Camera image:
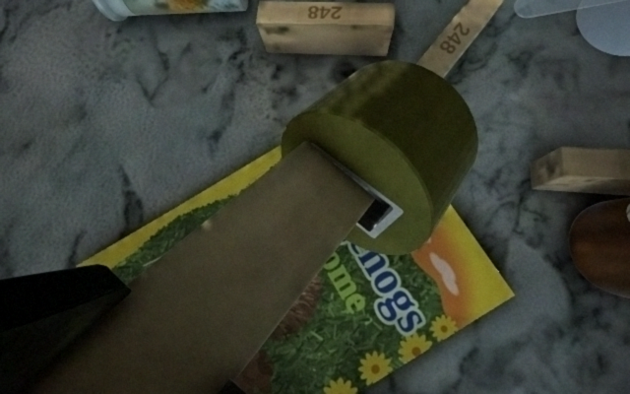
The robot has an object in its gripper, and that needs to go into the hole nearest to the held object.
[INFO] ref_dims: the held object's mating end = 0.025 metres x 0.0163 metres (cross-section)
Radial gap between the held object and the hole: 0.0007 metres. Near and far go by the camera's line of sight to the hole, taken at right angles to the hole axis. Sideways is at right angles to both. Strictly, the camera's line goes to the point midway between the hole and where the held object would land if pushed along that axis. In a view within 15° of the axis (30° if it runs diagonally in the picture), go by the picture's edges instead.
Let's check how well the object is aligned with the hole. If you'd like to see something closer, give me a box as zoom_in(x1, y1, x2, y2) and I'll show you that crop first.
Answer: zoom_in(170, 14, 550, 394)
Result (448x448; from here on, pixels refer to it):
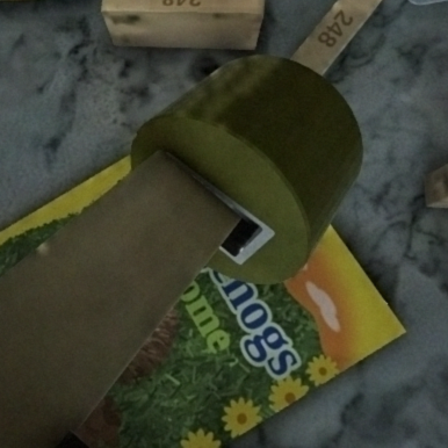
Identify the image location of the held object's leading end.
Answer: (188,197)
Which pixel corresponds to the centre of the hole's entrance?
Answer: (206,211)
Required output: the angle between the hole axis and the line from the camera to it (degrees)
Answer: 57°
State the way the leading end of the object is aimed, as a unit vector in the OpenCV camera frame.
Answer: [0.56, -0.62, 0.55]
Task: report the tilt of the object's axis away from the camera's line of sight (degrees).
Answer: 52°
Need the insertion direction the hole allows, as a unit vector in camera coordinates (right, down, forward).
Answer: [0.62, -0.62, 0.48]
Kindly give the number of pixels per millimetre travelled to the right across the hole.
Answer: 4.0
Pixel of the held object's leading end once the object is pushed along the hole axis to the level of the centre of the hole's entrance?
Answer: (191,194)
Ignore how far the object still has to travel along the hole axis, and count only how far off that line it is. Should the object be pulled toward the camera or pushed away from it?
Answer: pushed
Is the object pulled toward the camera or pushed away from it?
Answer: pulled
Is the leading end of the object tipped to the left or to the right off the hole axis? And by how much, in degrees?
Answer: left, 2°
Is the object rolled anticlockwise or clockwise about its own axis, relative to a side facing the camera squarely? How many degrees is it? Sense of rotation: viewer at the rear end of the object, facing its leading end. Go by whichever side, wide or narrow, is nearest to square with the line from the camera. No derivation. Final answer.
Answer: anticlockwise, 2°
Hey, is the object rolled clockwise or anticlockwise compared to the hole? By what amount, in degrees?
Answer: clockwise, 8°
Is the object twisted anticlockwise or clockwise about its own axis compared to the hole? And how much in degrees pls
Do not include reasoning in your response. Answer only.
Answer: clockwise, 8°
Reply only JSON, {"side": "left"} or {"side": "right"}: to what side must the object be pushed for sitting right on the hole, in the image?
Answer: {"side": "right"}
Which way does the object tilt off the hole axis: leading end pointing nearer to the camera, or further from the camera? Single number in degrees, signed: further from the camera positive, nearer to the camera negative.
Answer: 5
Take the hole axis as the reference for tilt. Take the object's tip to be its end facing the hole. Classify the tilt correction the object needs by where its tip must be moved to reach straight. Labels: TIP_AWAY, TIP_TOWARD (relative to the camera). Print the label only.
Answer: TIP_TOWARD
